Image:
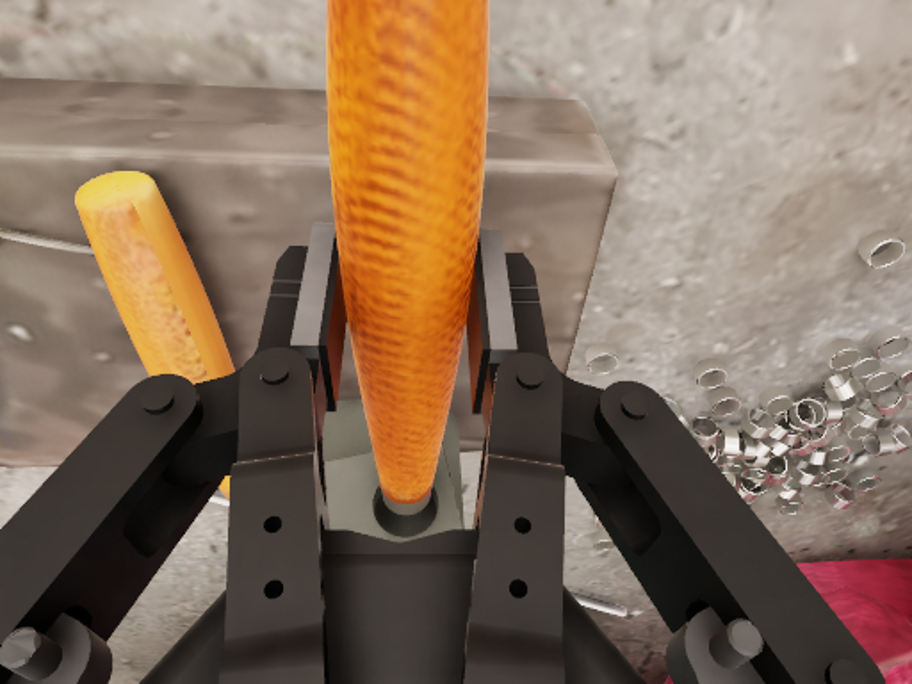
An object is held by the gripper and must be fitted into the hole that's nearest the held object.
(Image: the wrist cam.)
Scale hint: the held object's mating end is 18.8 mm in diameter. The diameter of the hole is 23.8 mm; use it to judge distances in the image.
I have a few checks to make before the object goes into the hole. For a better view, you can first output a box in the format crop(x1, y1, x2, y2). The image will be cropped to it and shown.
crop(310, 370, 510, 570)
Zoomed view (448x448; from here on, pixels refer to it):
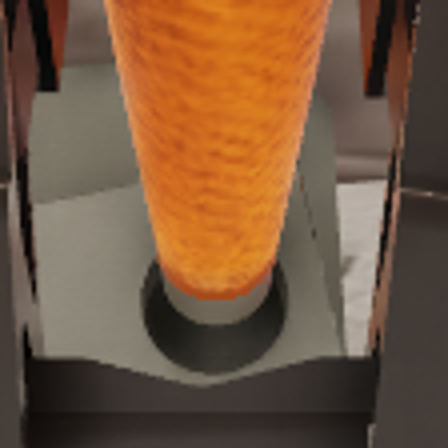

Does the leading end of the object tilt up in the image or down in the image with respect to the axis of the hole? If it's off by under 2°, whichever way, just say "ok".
Down

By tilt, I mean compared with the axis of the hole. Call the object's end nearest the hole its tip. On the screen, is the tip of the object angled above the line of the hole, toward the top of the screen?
No

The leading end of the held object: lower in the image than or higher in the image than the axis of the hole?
Higher

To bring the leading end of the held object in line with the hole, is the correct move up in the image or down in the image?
Down

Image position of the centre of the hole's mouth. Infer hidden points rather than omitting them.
(215, 298)

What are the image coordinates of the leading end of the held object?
(216, 278)

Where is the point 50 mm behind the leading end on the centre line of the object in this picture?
(218, 112)

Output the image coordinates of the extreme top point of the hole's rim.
(217, 226)

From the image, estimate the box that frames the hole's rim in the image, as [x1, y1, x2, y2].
[140, 226, 288, 374]

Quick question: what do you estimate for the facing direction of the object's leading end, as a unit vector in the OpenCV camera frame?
[-0.06, 0.63, 0.78]

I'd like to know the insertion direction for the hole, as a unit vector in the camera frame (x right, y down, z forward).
[-0.07, 0.46, 0.89]

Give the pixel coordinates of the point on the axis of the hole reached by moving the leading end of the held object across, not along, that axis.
(215, 294)

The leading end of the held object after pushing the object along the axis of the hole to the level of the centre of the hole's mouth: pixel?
(216, 282)

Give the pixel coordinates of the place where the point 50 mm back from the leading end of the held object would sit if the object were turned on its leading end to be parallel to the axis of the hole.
(218, 183)

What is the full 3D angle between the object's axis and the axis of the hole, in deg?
12°
